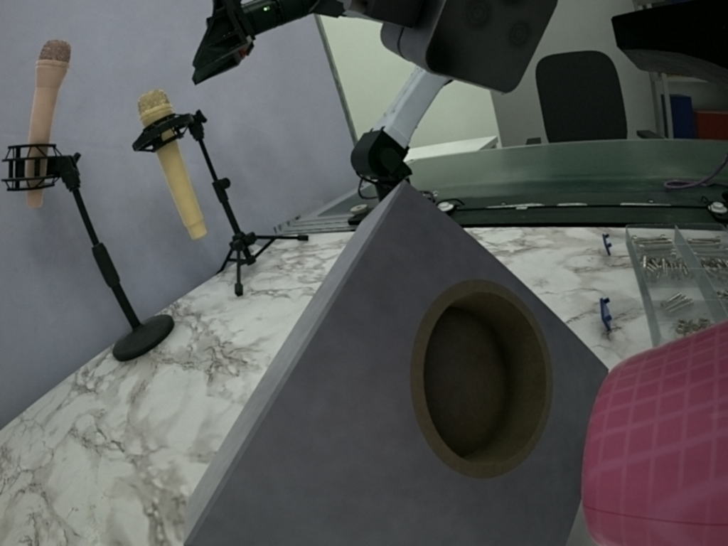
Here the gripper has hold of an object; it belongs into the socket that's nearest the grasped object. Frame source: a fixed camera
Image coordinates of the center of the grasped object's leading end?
(619,453)

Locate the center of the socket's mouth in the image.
(495,376)

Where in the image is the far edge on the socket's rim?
(546,380)

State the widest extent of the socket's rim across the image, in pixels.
173

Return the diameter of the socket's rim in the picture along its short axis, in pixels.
123

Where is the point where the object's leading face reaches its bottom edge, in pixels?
(609,539)

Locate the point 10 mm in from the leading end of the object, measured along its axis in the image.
(663,452)

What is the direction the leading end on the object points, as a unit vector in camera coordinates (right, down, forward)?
[-0.45, 0.29, 0.85]

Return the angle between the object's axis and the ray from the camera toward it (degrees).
67

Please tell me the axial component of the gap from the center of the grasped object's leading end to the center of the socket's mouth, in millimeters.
28.6

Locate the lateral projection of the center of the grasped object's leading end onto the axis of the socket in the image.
(597,359)

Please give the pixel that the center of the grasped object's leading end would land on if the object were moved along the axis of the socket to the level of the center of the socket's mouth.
(519,452)

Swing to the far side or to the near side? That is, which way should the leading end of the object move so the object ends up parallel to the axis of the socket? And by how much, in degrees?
1° to the far side

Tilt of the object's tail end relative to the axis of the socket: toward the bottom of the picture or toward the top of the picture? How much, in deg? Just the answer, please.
1° down

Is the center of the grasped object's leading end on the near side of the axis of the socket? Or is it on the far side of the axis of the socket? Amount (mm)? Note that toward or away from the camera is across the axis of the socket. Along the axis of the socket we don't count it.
10.1 mm to the far side
